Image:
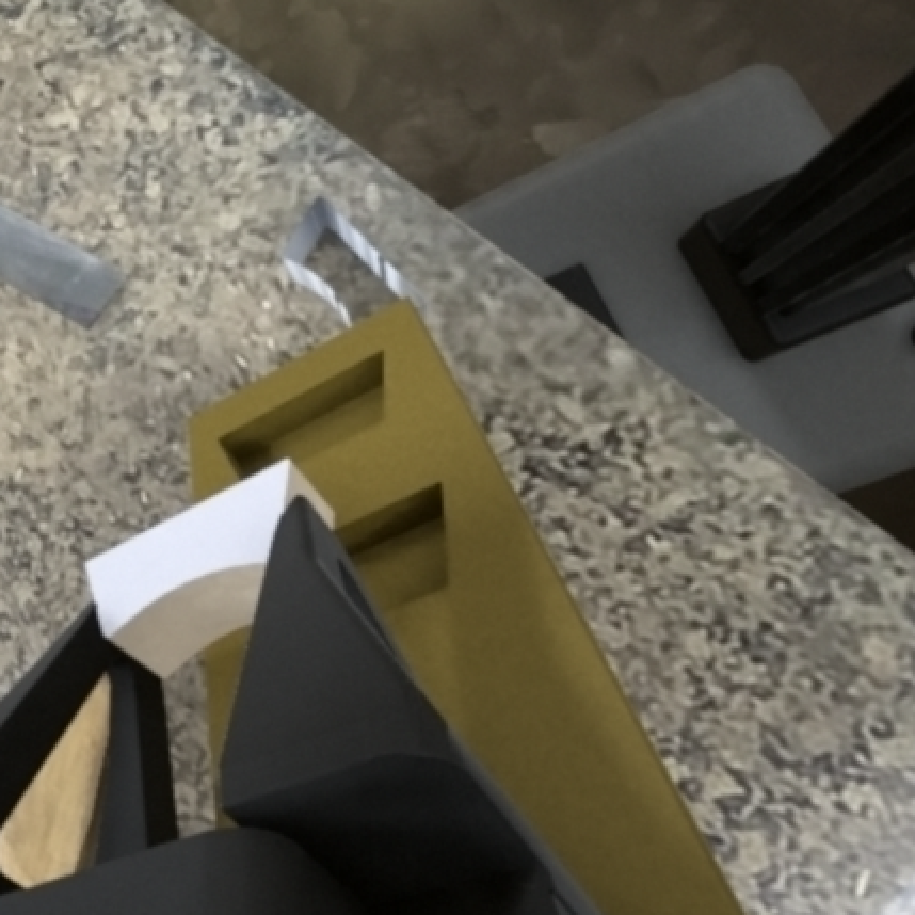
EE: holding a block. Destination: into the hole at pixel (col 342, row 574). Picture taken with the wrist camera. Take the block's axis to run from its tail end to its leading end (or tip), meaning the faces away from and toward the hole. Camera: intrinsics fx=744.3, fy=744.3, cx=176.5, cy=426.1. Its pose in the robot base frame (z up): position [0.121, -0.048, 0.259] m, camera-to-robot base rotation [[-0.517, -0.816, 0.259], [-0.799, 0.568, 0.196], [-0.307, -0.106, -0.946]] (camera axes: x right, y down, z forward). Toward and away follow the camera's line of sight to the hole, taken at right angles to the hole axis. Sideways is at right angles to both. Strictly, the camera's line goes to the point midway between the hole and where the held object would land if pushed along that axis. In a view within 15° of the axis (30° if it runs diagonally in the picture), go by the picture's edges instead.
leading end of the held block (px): [235, 601]
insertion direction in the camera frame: [0.57, 0.62, 0.54]
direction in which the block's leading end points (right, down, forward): [0.58, 0.61, 0.54]
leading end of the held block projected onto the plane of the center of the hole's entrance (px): [281, 643]
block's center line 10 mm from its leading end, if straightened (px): [208, 575]
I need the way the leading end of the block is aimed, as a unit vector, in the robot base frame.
[-0.65, -0.01, -0.76]
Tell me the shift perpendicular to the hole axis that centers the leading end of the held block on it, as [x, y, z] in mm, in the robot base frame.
[5.1, -18.4, -4.4]
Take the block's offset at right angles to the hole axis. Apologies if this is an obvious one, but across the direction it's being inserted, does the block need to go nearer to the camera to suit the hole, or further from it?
further
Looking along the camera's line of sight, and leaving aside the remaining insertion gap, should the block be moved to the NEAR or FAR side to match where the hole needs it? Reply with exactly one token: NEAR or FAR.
FAR
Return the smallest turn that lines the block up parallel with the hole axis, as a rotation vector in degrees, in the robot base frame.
[0, 0, 0]
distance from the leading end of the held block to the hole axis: 20 mm
